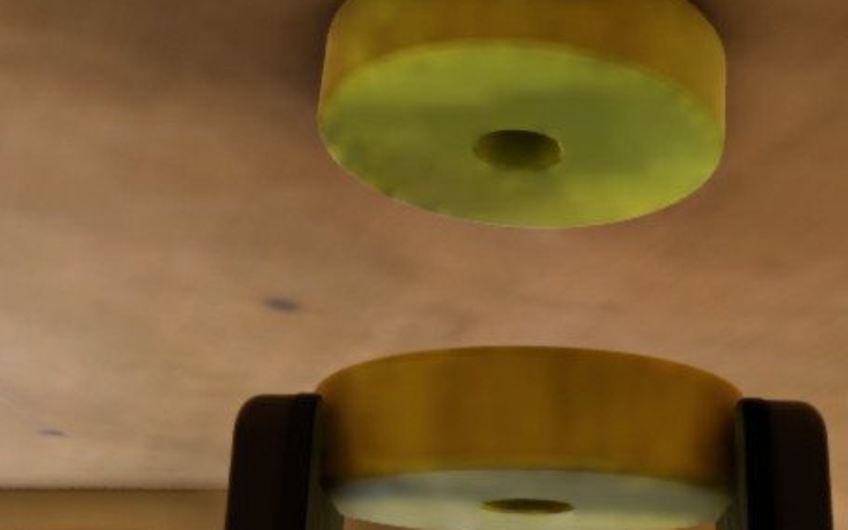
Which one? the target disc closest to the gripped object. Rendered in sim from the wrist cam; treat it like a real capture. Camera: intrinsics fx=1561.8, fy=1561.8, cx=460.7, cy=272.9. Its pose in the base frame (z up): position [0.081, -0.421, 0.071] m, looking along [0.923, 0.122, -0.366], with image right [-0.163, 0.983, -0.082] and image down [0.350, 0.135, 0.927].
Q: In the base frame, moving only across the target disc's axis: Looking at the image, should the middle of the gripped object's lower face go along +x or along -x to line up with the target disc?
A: -x

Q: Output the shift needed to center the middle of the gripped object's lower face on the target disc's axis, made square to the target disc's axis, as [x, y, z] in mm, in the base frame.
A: [-2.3, -2.8, 0.0]

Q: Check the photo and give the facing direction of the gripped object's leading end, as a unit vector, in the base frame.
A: [-0.06, -0.07, -1.00]

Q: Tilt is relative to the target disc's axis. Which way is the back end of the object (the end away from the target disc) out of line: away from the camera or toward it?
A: Away from the camera

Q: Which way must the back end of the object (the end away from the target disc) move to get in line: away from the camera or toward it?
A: Toward it

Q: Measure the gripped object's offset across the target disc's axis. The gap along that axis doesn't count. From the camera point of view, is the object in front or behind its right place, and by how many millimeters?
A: Behind, 2.8 mm

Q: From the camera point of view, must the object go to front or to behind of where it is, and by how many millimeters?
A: To front, 2.8 mm

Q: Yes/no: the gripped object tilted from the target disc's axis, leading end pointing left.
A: yes

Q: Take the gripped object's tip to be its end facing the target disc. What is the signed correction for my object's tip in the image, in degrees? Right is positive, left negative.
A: 3.2°
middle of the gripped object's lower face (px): (528, 397)
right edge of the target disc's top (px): (722, 165)
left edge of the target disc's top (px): (315, 136)
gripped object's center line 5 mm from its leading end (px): (527, 456)
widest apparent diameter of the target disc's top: 407 px
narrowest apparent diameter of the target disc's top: 181 px
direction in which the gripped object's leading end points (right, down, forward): [0.03, -0.95, 0.30]
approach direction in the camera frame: [0.08, -0.93, 0.37]

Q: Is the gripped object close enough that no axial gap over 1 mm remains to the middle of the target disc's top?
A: no
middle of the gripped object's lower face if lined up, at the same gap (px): (500, 385)
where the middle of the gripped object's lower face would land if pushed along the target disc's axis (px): (544, 166)
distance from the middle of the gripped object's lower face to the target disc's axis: 3.7 mm
